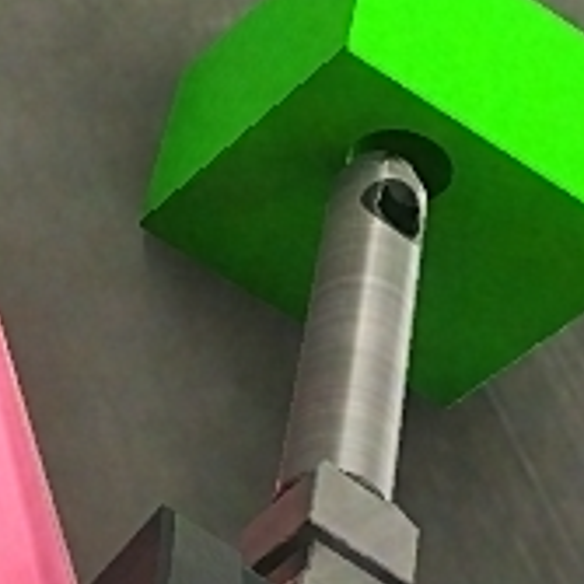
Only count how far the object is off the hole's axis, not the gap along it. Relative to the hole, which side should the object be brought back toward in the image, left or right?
Right
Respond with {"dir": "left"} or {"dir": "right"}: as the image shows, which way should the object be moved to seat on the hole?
{"dir": "right"}
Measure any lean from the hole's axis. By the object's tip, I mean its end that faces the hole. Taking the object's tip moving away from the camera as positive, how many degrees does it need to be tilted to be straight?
-9°
